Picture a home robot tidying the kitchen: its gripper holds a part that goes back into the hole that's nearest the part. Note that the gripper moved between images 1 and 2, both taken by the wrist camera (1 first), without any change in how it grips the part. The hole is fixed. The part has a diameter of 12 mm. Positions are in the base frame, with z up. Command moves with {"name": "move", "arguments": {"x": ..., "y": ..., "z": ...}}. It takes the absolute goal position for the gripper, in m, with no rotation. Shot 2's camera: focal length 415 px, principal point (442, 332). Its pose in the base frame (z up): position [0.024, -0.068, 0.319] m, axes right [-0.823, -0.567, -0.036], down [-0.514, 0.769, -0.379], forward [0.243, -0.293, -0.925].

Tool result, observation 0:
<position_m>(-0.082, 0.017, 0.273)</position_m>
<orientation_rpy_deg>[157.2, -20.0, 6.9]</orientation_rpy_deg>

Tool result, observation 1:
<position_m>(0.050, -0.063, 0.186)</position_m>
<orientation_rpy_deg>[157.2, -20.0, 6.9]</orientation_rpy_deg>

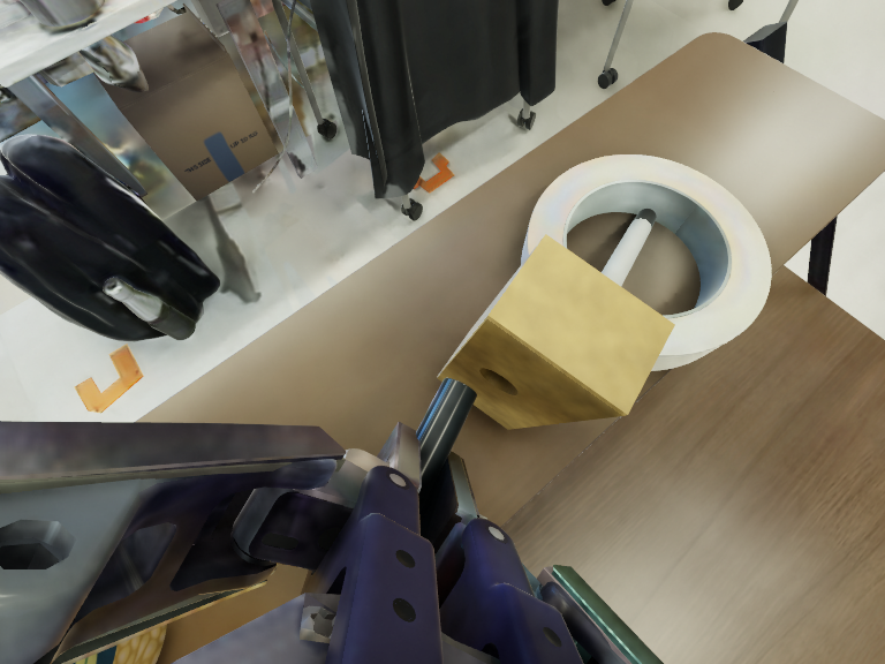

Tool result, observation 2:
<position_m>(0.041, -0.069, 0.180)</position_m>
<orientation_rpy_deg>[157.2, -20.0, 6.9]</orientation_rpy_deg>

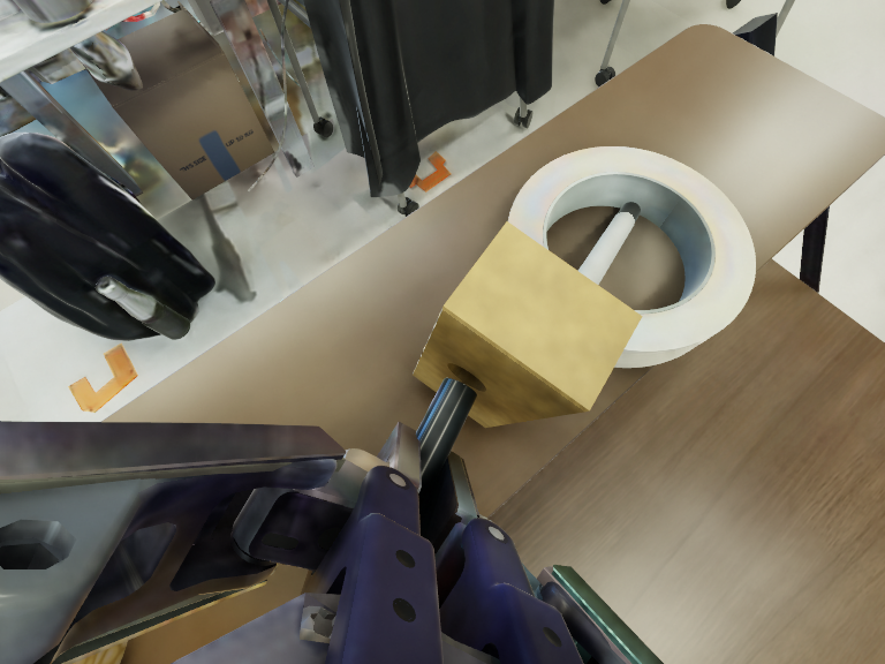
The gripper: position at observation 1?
(0.050, -0.063, 0.186)

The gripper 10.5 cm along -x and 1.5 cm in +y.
{"name": "move", "arguments": {"x": -0.064, "y": -0.054, "z": 0.180}}
